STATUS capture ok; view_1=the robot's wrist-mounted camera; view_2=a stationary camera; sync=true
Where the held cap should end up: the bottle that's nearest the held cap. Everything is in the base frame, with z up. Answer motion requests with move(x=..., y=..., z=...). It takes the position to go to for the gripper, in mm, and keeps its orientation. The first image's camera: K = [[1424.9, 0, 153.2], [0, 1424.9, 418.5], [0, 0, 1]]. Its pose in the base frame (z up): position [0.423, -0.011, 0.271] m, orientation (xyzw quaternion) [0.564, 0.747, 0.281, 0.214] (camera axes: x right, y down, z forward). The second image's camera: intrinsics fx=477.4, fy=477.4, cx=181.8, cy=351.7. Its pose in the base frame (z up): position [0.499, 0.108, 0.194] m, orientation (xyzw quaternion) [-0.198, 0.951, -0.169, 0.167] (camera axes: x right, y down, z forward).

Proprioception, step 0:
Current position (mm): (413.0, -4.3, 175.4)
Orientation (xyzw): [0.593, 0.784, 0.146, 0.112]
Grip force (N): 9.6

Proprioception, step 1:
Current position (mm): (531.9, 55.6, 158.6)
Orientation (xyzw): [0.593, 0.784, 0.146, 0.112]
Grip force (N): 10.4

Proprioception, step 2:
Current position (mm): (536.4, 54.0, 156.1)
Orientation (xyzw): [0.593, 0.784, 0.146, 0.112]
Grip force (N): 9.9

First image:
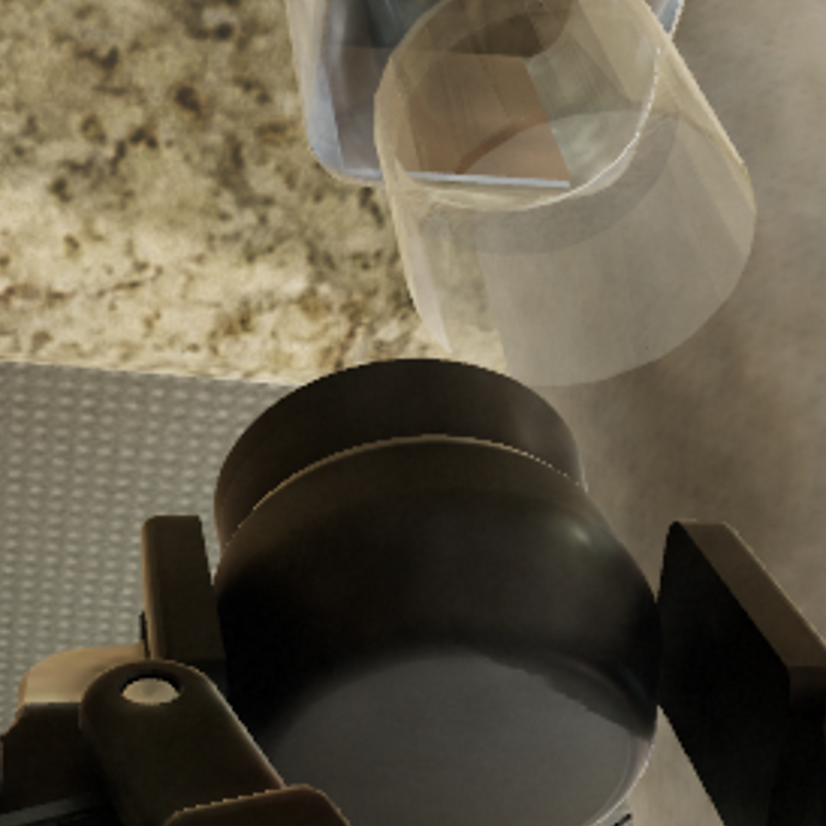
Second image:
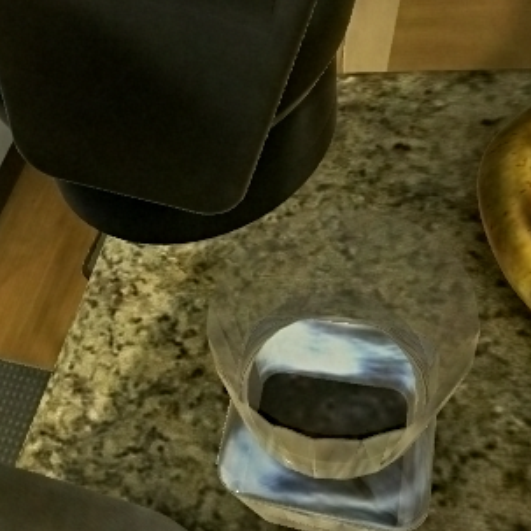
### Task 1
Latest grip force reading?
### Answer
9.9 N
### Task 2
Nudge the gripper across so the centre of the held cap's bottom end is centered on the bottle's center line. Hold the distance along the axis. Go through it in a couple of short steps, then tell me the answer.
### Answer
Now at (536.4, 54.0, 156.1)
Move by (-30.6, 15.6, 0.0)
x: 536.4 - 30.6 = 505.8
y: 54.0 + 15.6 = 69.6
z: 156.1 + 0.0 = 156.1
So: move(x=505.8, y=69.6, z=156.1)
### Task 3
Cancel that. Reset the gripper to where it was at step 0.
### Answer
move(x=413.0, y=-4.3, z=175.4)
